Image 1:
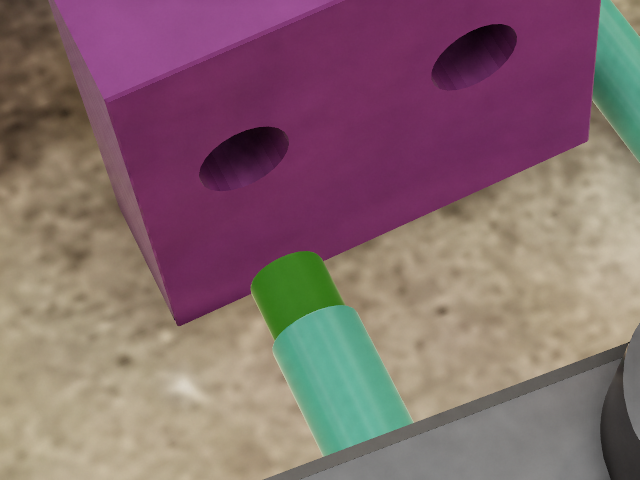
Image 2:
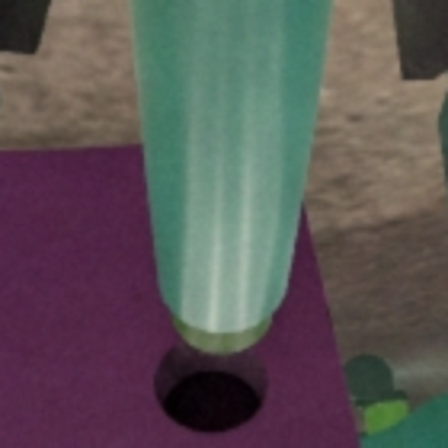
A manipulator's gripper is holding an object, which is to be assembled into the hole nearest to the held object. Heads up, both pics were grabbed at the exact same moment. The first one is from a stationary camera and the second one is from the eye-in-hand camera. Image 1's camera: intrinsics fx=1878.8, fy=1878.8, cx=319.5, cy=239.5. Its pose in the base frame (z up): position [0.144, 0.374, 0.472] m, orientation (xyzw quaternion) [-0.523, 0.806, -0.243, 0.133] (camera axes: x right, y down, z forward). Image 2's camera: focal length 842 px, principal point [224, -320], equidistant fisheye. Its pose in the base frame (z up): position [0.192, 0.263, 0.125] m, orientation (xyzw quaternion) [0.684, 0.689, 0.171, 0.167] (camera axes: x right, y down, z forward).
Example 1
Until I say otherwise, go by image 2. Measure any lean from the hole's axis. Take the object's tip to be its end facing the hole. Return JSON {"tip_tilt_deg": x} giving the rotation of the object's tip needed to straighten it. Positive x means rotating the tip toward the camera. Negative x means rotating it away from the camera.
{"tip_tilt_deg": -2}

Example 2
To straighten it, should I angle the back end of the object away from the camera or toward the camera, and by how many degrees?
Toward the camera, 2 degrees
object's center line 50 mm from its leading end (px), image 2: [225, 199]
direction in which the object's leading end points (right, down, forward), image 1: [-0.41, -0.80, 0.44]
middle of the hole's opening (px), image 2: [210, 383]

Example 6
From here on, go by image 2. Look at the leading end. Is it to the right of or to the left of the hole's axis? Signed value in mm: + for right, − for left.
3

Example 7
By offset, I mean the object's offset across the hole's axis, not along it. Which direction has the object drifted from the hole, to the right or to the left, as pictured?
It has drifted to the right.
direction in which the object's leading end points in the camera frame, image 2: [-0.01, 0.90, 0.43]
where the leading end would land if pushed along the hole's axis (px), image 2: [221, 352]

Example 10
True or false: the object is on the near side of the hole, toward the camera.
False
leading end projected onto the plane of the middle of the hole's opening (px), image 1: [235, 179]
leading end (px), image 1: [285, 273]
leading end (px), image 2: [221, 311]
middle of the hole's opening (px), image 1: [244, 159]
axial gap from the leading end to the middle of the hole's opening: 31 mm
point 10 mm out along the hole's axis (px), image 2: [210, 372]
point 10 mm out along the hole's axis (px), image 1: [260, 188]

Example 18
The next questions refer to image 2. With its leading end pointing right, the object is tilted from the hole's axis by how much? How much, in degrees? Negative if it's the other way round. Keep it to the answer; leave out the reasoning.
-1

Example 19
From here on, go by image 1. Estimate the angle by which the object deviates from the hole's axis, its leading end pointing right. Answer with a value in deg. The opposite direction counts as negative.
1
